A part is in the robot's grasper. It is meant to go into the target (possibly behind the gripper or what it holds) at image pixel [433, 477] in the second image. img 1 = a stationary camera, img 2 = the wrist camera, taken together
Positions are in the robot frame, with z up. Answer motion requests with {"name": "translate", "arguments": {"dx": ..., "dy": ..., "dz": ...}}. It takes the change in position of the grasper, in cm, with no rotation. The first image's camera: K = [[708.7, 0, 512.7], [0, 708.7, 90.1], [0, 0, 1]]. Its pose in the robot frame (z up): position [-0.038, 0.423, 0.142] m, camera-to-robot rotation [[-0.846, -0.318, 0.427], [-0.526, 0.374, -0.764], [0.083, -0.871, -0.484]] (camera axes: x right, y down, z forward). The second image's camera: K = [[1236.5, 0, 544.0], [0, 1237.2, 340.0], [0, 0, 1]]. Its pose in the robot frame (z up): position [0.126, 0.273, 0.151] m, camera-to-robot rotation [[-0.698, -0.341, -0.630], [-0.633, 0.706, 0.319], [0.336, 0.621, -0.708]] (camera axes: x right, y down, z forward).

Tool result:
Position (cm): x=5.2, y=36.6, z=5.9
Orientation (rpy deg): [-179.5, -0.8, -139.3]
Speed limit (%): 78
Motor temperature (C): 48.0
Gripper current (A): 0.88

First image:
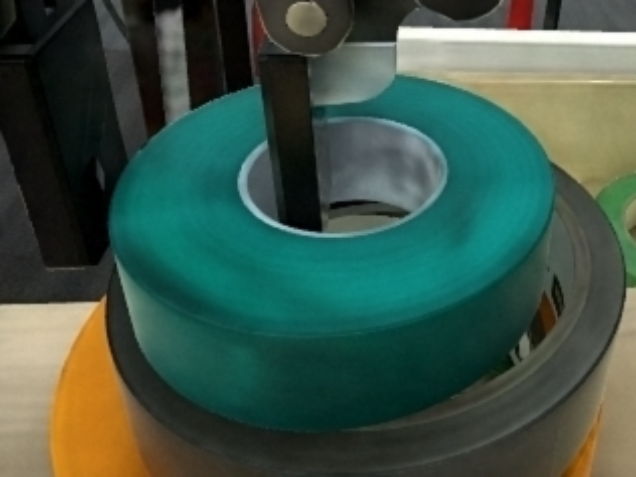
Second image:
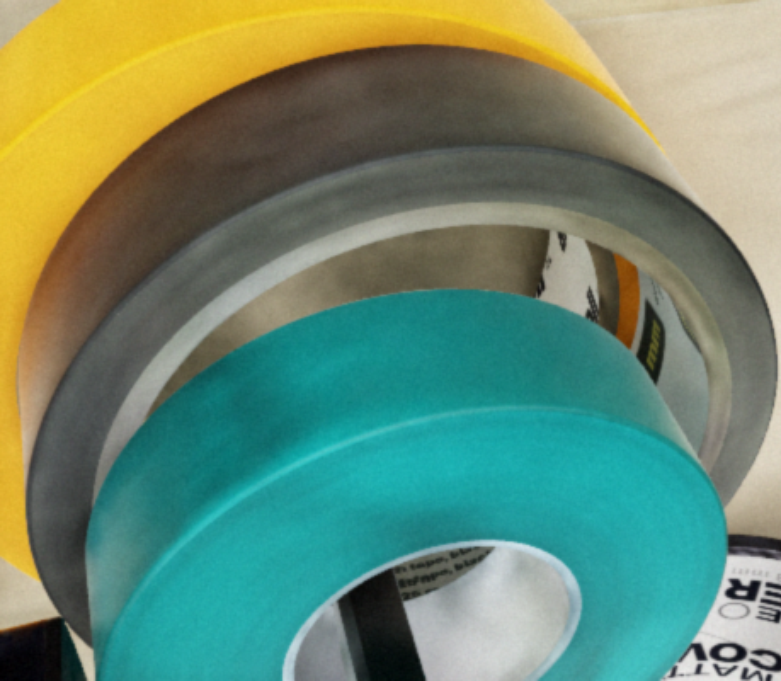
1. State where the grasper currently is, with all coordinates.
x=5.2, y=36.6, z=5.9
